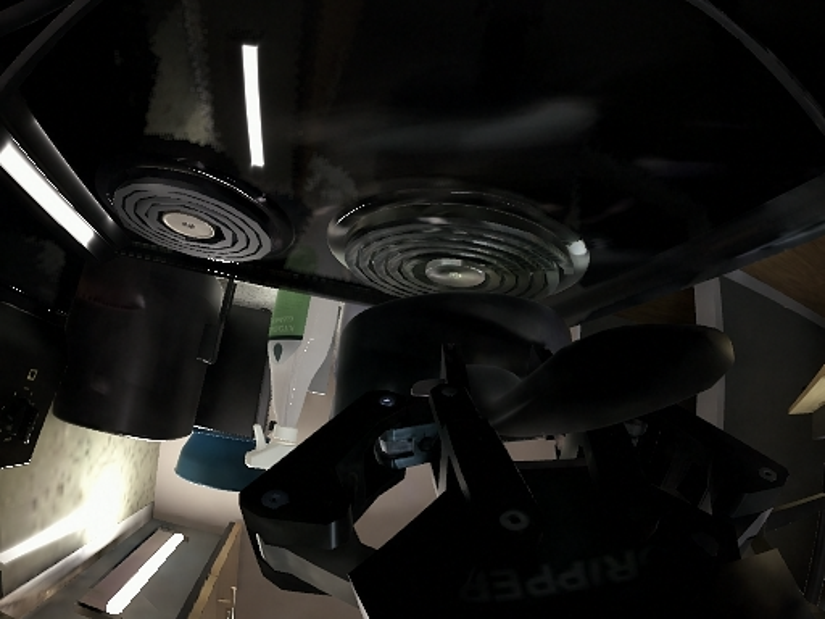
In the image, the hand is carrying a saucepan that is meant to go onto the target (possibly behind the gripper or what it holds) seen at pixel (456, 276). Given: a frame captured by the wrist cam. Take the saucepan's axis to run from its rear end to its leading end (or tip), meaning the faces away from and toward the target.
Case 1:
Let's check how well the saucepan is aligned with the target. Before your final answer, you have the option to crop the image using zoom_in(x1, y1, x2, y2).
zoom_in(260, 90, 640, 470)
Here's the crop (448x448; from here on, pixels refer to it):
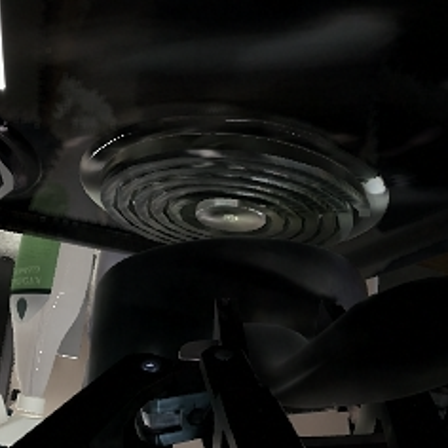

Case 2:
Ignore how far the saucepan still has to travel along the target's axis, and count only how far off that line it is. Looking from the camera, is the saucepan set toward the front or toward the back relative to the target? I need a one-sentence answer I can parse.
It is set toward the back.

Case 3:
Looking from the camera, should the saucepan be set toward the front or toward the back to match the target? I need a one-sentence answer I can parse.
It should be set toward the front.

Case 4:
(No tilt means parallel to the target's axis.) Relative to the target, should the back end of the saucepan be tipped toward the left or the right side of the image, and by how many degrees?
Toward the left side, 7.5 degrees

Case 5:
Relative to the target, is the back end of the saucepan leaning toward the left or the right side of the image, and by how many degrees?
Toward the right side, 7.5 degrees

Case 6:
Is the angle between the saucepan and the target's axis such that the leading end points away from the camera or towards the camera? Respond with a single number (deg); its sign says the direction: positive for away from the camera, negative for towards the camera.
+5.7

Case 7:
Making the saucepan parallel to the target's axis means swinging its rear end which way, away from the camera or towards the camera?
away

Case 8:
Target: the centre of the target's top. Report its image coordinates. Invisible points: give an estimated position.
(231, 219)

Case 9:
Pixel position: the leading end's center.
(230, 284)

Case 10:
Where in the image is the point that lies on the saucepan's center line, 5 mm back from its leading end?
(230, 291)

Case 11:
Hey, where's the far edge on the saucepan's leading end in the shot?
(227, 316)

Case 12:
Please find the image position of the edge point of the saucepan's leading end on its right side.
(349, 283)

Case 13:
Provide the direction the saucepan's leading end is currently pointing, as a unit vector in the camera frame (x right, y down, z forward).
[0.01, -0.93, 0.37]

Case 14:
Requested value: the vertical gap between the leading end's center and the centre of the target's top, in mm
43.4

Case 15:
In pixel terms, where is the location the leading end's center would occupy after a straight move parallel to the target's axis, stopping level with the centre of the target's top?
(237, 226)

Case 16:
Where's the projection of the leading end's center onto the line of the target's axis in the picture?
(224, 279)
